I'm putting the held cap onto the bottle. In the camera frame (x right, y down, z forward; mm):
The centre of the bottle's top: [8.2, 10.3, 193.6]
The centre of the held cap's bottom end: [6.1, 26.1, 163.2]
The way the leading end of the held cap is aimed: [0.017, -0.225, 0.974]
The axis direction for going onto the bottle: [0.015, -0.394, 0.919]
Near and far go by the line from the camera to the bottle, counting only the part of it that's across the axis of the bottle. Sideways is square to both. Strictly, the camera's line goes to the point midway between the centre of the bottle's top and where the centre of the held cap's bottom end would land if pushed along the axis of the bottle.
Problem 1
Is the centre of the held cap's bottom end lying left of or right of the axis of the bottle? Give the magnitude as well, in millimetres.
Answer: left, 2 mm

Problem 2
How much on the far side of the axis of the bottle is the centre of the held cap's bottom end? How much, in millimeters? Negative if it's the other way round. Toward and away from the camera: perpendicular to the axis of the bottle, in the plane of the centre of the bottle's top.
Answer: 2

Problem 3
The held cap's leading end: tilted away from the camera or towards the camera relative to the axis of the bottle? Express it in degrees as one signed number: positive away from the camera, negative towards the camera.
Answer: 10
